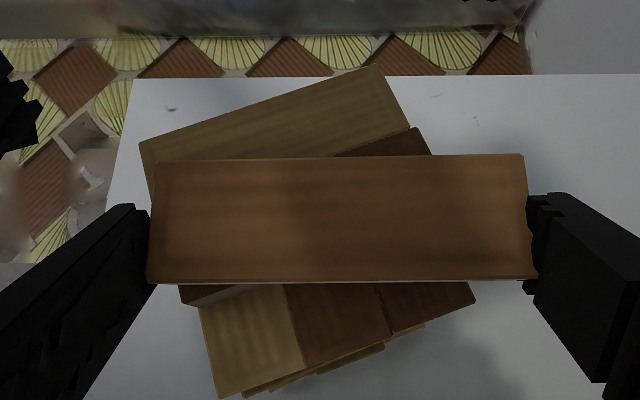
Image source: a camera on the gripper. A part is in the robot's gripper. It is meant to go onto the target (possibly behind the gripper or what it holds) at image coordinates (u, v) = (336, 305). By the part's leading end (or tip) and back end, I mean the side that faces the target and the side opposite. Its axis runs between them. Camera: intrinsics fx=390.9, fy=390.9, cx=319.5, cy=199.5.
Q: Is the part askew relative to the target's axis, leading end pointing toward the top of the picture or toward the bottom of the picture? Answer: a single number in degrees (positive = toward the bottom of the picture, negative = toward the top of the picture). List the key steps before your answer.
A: Leading end at [337, 228]
10 mm back along its center line: [337, 219]
If it were straight, that would be at [337, 213]
The difference has a component of 6.3 px toward the bottom of the picture
At about 5.26 px/mm, that's 6.3 / 5.26 = 1.2 mm
Its back end leans asin(1.2 / 10) = 7° that way, so its leading end points toward the top of the picture
So: -7
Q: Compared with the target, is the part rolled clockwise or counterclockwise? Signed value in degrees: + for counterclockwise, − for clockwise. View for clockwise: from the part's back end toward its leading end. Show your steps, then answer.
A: Across its leading end, its midline runs from [177, 230] to [501, 225]
Matched to the target, that would run from [182, 284] to [486, 173]
So it's rolled about 19° clockwise
So: -19
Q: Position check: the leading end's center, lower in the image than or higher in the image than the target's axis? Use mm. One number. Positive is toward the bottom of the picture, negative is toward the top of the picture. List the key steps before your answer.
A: Leading end at [337, 228], target at [336, 305]
Gap along the axis ≈ 21.9 mm
Pushed straight on, it lands at [337, 251]
Its miss has a component of 53.8 px toward the top of the picture
Scale that way ≈ 4.0 px/mm
Offset = 53.8 / 4.0 = 13.4 mm
So: -13.4
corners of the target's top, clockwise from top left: [279, 278], [361, 248], [396, 334], [307, 368]
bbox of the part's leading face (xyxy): [173, 173, 507, 284]
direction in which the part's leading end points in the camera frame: [0.03, 0.23, 0.97]
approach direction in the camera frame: [0.04, 0.35, 0.94]
